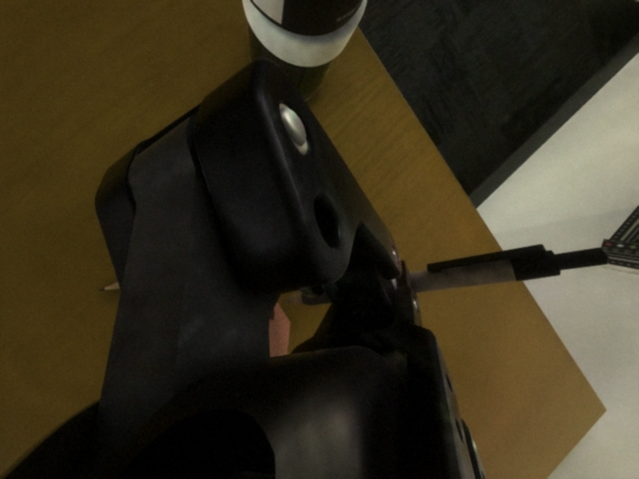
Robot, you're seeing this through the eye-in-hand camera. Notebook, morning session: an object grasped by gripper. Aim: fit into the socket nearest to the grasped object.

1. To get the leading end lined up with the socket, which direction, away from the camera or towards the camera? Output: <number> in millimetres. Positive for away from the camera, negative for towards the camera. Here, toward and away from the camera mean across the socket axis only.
-0.3

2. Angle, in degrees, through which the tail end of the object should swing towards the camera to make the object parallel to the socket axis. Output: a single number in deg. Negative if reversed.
-24
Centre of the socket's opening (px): (271, 312)
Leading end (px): (283, 300)
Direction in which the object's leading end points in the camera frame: [-0.80, 0.24, 0.55]
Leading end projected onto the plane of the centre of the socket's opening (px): (270, 302)
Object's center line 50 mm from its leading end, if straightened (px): (361, 287)
